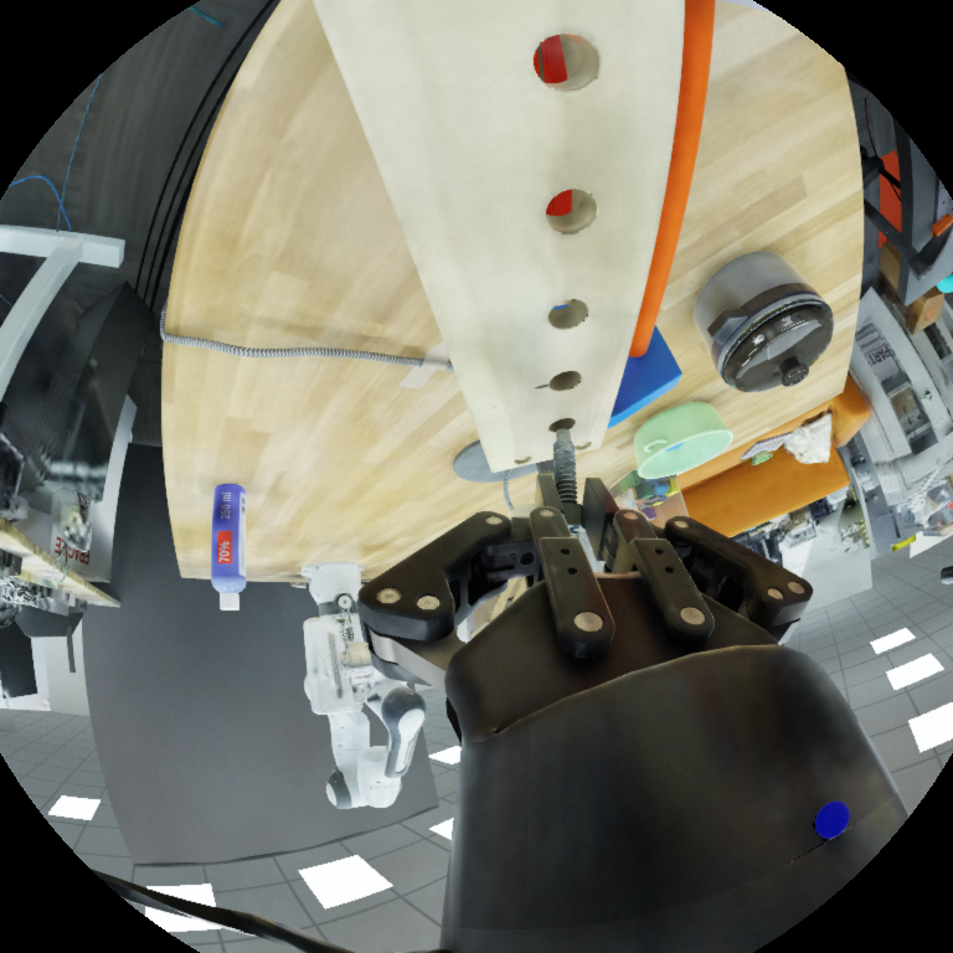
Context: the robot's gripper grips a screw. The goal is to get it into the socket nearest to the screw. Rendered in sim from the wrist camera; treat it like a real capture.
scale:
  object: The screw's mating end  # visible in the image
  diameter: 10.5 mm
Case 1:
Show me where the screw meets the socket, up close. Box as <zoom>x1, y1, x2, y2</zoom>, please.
<zoom>500, 370, 630, 500</zoom>
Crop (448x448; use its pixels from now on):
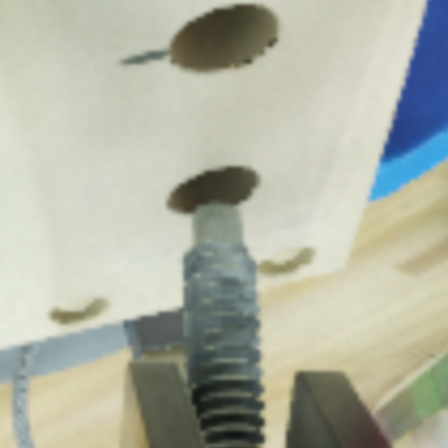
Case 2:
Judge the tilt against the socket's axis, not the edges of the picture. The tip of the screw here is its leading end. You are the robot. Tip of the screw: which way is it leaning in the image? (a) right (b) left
a
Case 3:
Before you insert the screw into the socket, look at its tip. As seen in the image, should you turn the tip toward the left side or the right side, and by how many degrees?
The left side, 12.2 degrees
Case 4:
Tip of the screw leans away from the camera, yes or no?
Yes
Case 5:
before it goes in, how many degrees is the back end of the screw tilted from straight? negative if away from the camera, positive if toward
+6.4°
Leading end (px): [216, 213]
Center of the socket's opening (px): [213, 192]
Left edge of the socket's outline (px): [169, 205]
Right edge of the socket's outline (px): [258, 178]
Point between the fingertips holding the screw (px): [228, 435]
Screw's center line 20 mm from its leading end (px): [222, 336]
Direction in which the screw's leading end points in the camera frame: [0.06, -0.91, 0.40]
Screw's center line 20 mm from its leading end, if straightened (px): [253, 336]
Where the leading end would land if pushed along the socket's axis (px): [210, 193]
